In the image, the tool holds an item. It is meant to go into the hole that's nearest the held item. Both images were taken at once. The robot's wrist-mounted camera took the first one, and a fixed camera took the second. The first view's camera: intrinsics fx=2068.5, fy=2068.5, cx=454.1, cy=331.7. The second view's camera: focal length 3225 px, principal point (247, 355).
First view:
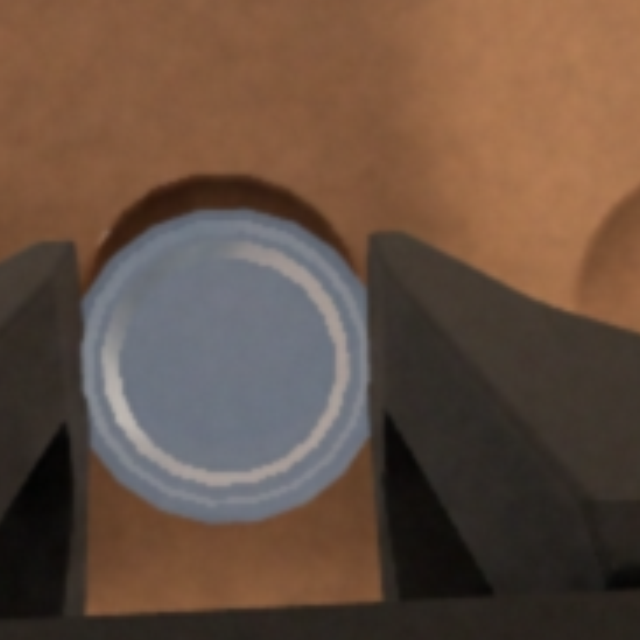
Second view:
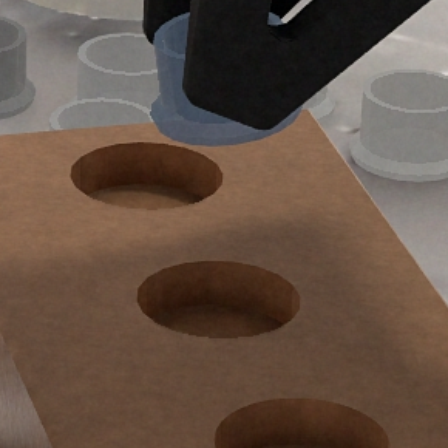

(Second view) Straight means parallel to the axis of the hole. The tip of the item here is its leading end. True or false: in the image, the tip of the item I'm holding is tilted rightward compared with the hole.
True
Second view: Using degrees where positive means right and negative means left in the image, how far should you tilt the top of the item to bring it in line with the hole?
8°
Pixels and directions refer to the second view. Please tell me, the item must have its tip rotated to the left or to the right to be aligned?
To the left.
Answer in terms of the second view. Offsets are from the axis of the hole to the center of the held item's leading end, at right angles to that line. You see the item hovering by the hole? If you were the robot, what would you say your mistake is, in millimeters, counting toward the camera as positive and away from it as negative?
-1.7 mm
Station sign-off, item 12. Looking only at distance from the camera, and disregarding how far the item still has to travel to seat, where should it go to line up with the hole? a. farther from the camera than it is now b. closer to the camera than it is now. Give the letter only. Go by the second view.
b
